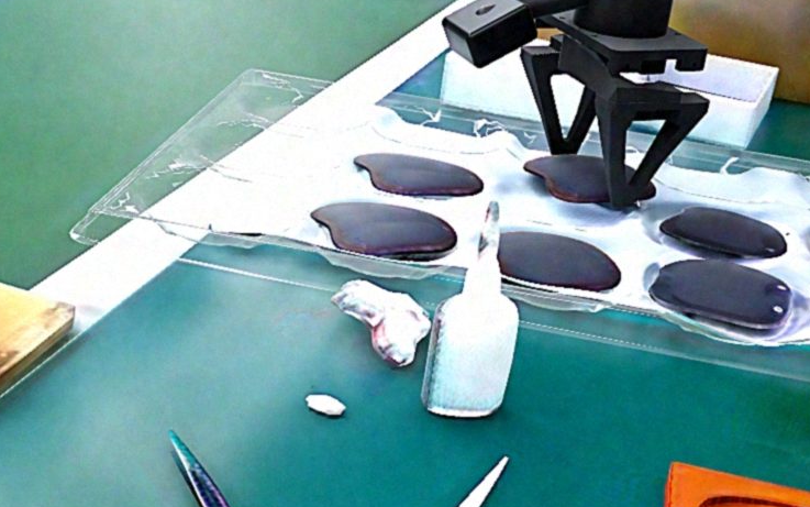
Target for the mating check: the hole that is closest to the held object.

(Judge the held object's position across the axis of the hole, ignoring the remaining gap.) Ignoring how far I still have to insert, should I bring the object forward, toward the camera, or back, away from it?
I should bring it forward.
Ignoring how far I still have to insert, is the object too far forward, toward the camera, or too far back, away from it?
It's too far back.
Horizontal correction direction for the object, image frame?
left
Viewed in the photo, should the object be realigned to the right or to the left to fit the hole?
Left
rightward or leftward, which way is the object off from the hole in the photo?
rightward
